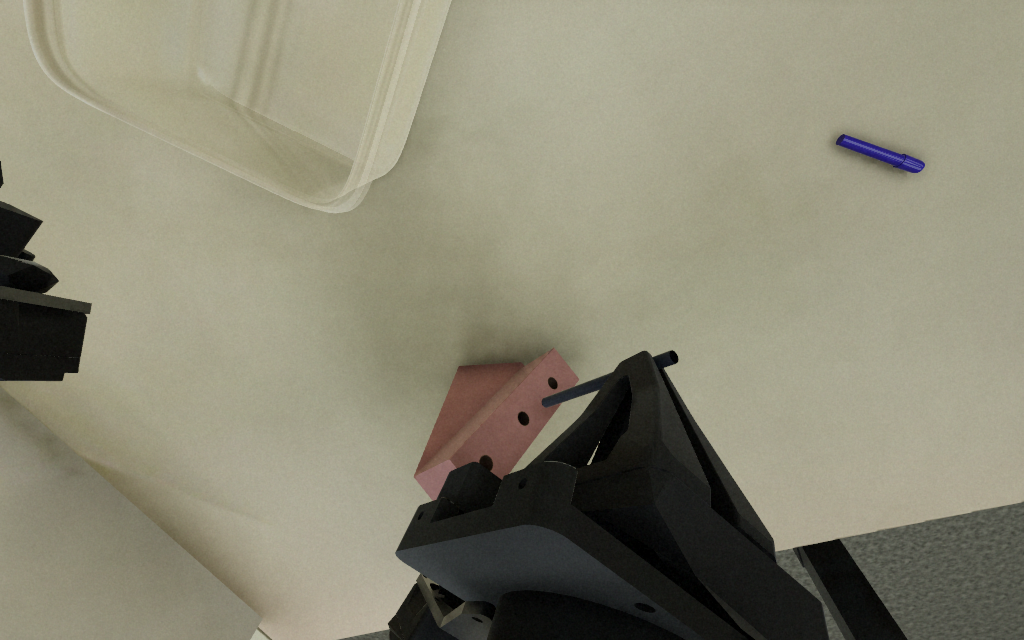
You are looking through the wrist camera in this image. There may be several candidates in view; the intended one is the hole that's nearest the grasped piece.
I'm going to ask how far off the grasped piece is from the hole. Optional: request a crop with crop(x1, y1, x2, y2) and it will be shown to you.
crop(480, 330, 600, 450)
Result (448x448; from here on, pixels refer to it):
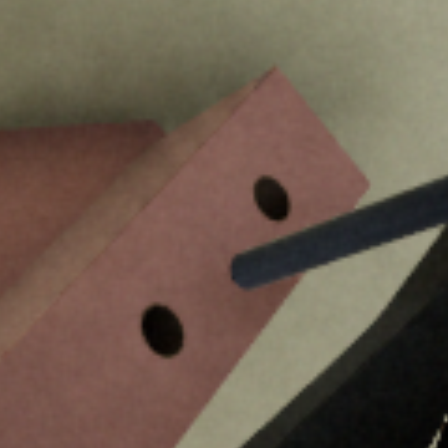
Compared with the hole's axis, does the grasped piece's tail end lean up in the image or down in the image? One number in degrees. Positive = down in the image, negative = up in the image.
4.8
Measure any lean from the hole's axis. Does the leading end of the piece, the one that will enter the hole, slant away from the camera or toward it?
away
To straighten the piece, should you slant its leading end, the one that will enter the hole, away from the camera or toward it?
toward
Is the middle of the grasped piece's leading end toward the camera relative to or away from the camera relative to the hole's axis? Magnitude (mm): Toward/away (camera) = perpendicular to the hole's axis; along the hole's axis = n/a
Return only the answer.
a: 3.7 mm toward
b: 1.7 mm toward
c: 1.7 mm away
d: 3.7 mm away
a
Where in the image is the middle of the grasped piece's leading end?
(244, 271)
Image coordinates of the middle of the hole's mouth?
(162, 330)
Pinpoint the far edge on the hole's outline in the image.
(179, 322)
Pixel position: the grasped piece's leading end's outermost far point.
(257, 265)
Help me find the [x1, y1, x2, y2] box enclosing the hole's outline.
[142, 305, 182, 356]
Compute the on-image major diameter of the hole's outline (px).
52 px
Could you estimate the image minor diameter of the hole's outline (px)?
37 px
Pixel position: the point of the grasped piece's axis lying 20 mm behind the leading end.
(334, 239)
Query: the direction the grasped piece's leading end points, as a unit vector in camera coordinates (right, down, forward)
[-0.55, 0.37, 0.75]
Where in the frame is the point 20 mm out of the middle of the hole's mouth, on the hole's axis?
(243, 289)
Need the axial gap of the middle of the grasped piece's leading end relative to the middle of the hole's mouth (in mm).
25.3 mm
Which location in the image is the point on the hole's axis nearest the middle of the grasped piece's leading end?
(267, 278)
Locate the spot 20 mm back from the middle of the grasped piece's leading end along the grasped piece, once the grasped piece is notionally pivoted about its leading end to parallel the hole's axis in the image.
(338, 223)
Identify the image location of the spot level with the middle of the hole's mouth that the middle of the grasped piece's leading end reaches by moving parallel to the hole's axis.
(140, 325)
